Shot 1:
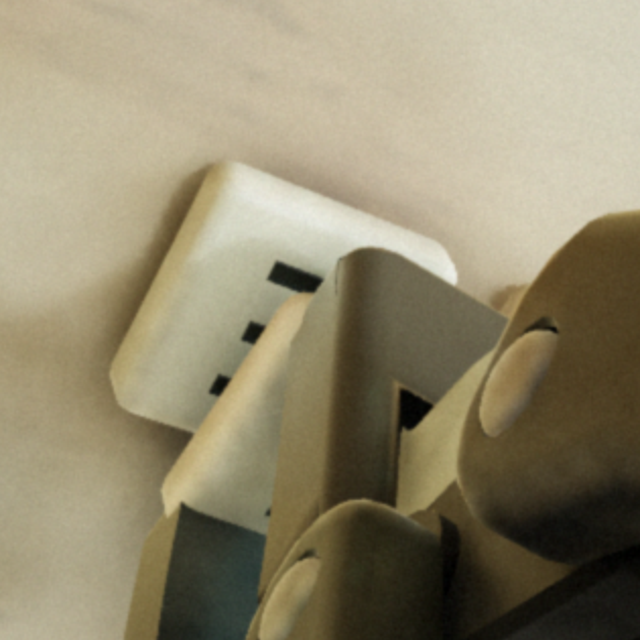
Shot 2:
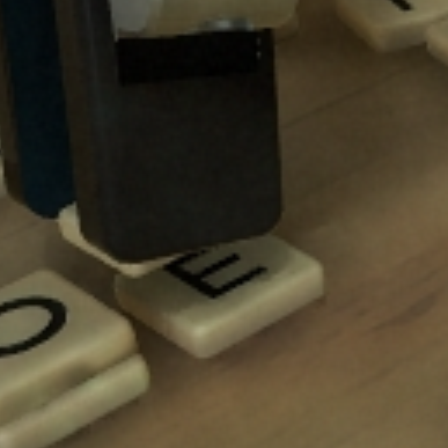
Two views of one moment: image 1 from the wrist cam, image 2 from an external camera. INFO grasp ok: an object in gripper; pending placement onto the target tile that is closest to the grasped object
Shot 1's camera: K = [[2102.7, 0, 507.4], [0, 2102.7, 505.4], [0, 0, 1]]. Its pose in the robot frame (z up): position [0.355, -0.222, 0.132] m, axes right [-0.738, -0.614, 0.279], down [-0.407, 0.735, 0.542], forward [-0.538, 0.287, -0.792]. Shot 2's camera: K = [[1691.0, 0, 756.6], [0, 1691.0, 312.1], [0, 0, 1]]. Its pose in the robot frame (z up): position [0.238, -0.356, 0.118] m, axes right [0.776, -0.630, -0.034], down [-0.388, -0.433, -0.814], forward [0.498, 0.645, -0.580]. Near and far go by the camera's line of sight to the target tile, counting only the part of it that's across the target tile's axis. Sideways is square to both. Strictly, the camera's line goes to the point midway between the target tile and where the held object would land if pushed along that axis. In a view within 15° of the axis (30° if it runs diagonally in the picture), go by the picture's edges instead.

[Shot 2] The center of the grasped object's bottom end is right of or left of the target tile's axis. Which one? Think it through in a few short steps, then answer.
Leading end at (168, 222), target tile at (216, 268)
Gap along the axis ≈ 7.5 mm
Pushed straight on, it lands at (182, 274)
Its miss has a component of 34.3 px left
Scale that way ≈ 8.59 px/mm
Offset = 34.3 / 8.59 = 4.0 mm
Answer: Left

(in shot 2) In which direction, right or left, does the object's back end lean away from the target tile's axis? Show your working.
Leading end at (168, 222)
10 mm back along its center line: (140, 148)
If it were straight, that would be at (148, 149)
The difference has a component of 7.1 px left
At about 9.08 px/mm, that's 7.1 / 9.08 = 0.8 mm
Its back end leans asin(0.8 / 10) = 5° that way, so its leading end points right
Answer: Left

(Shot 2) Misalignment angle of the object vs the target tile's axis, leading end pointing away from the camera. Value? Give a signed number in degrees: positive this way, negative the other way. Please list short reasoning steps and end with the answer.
If it were straight, the object would be seen about 60° from end-on
It's seen about 66° from end-on
Its back end leans 66 - 60 = 6° away from the camera, so its leading end points toward the camera
Answer: -6

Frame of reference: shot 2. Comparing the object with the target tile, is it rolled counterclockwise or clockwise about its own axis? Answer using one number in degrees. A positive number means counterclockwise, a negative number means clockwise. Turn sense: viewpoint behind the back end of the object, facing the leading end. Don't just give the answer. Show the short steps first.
Across its leading end, its midline runs from (96, 258) to (237, 188)
Matched to the target tile, that would run from (98, 259) to (235, 188)
So it's rolled about 3° clockwise
Answer: -3

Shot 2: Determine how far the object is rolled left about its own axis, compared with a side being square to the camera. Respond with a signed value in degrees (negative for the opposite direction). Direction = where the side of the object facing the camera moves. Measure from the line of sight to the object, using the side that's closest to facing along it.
-20
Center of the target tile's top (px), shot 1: (290, 342)
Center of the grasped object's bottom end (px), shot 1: (341, 436)
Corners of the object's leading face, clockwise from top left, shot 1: (293, 282), (529, 379), (384, 571), (152, 494)
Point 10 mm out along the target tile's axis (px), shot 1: (320, 414)
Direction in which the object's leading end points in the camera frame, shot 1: [-0.24, -0.64, 0.73]
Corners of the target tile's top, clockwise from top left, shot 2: (105, 275), (237, 210), (328, 261), (193, 333)
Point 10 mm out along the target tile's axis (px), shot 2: (198, 198)
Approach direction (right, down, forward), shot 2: [0.03, 0.81, 0.58]
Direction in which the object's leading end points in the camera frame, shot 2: [0.14, 0.84, 0.53]
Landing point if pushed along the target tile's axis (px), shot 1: (319, 382)
